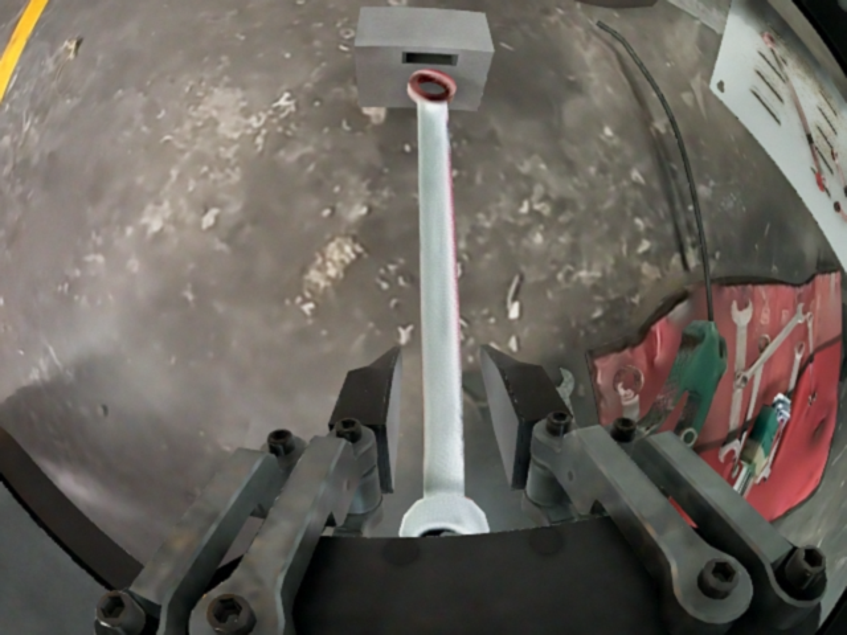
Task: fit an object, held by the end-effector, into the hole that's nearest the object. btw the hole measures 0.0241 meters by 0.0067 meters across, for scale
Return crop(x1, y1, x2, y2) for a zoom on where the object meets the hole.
crop(340, 10, 510, 180)
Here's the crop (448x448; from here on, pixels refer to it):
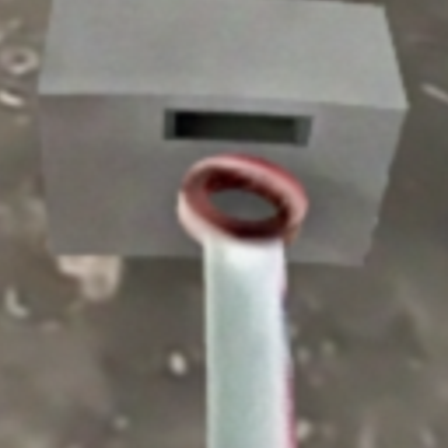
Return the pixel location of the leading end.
(239, 166)
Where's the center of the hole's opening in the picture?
(237, 127)
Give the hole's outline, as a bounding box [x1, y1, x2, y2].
[173, 111, 301, 143]
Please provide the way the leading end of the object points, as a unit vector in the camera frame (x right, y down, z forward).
[-0.02, -0.97, 0.25]
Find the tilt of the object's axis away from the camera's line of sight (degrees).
40°
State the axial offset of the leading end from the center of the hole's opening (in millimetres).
5.7 mm
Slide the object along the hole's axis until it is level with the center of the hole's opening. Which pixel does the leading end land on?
(238, 148)
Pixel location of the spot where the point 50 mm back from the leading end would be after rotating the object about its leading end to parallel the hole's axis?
(249, 353)
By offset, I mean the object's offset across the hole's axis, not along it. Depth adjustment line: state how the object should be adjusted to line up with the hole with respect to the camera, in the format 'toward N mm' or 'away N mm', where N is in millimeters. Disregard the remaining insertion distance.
toward 5.8 mm
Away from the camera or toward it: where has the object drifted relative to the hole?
Away from it
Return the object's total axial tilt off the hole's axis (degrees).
0°
